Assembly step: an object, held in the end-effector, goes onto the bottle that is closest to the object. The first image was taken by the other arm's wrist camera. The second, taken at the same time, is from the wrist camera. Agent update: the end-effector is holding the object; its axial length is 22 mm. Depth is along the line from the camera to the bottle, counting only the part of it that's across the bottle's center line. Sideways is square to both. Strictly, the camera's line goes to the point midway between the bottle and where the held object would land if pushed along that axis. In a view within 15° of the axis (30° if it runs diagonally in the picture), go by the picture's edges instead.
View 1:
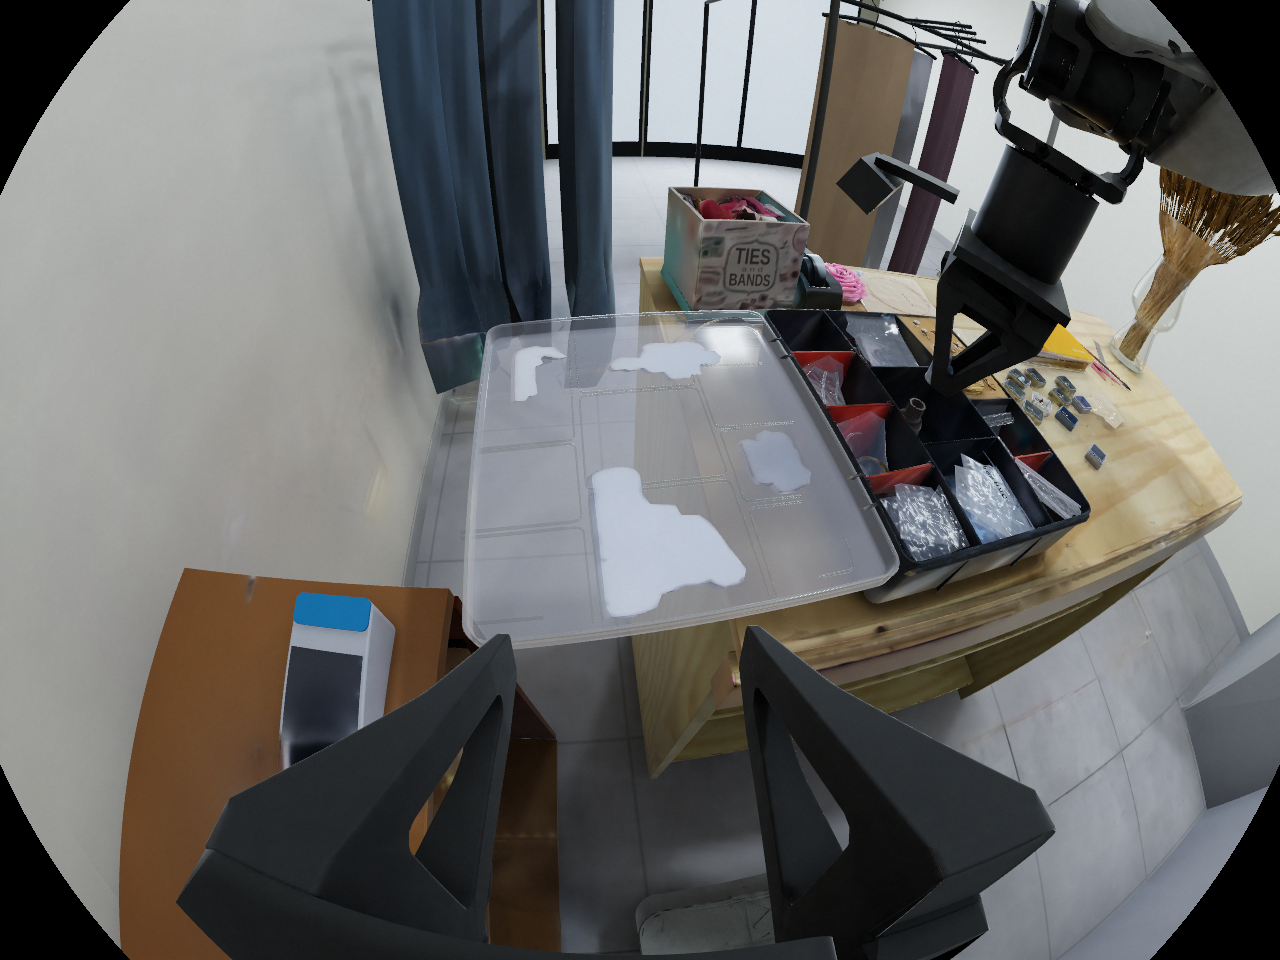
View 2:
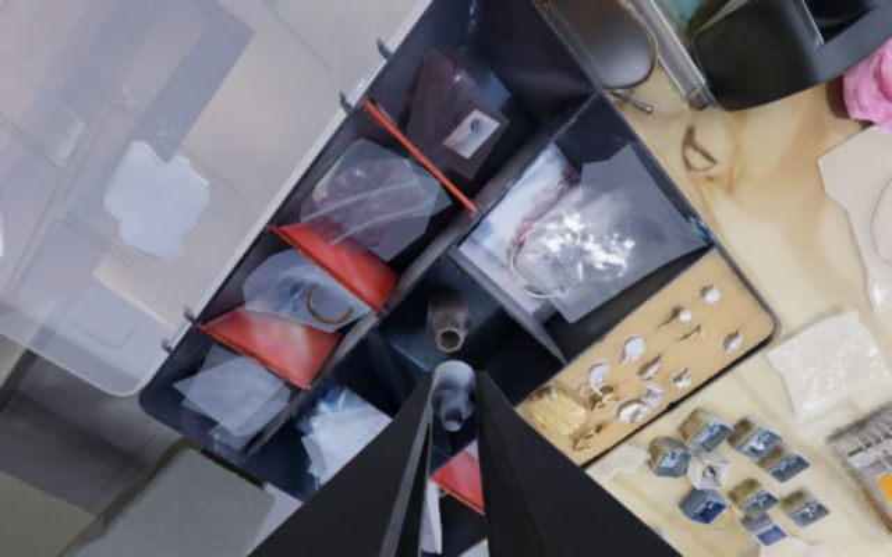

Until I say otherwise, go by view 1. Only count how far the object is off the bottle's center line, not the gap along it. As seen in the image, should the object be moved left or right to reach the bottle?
Left
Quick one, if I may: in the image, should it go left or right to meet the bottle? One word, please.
left
